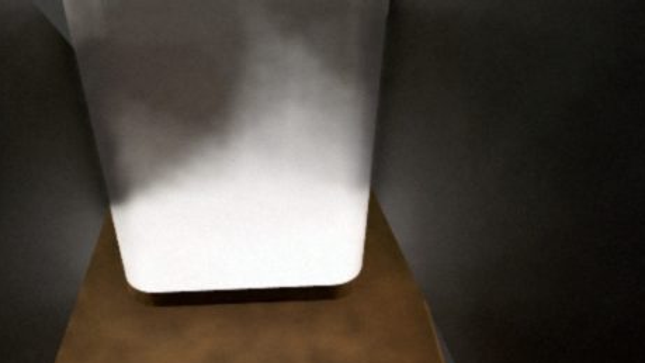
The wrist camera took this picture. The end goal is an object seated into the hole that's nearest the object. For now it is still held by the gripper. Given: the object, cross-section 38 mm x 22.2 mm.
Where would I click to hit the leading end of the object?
[241, 244]
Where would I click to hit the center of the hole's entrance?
[241, 250]
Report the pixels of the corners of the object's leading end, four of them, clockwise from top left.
[138, 211], [346, 200], [367, 284], [121, 294]
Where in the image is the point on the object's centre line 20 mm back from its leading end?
[235, 139]
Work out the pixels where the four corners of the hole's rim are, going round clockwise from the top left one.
[136, 208], [344, 198], [365, 298], [124, 308]
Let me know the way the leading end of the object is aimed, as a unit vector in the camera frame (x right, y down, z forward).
[0.08, 0.76, 0.64]
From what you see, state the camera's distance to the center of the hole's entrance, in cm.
10.8 cm
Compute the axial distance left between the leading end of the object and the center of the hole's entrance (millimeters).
4.4
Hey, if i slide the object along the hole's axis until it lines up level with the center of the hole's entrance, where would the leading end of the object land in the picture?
[242, 261]
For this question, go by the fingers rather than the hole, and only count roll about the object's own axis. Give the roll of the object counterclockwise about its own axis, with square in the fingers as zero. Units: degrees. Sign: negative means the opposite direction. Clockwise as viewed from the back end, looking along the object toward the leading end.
-1
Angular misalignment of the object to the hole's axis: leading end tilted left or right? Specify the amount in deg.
1° right
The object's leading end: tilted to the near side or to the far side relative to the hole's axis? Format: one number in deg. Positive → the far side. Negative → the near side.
-8
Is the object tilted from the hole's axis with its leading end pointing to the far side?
No
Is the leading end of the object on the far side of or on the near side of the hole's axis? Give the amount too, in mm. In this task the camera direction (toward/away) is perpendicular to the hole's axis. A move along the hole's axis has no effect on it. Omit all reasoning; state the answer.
2.7 mm to the near side
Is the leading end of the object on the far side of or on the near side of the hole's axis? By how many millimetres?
2.7 mm to the near side
